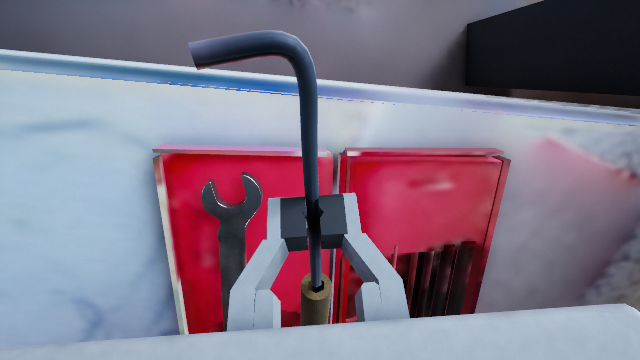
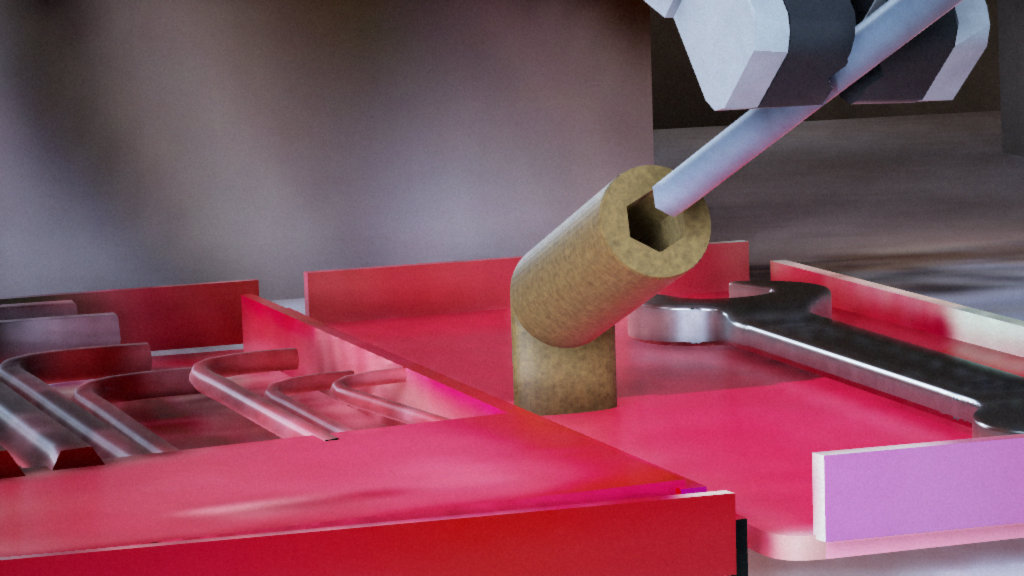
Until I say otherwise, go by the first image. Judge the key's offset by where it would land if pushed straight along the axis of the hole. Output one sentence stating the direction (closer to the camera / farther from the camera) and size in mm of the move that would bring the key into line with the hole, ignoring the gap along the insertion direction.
Move it 1.9 mm farther from the camera.
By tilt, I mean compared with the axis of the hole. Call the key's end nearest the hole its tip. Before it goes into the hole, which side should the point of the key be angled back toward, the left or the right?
It should be angled back toward the left.
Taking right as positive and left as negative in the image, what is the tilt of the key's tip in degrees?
3.5°
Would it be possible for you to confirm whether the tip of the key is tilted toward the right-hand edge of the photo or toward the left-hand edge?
It is tilted toward the right-hand edge.
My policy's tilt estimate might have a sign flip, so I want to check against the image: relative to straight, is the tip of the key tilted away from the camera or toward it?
The tip is tilted away from the camera.
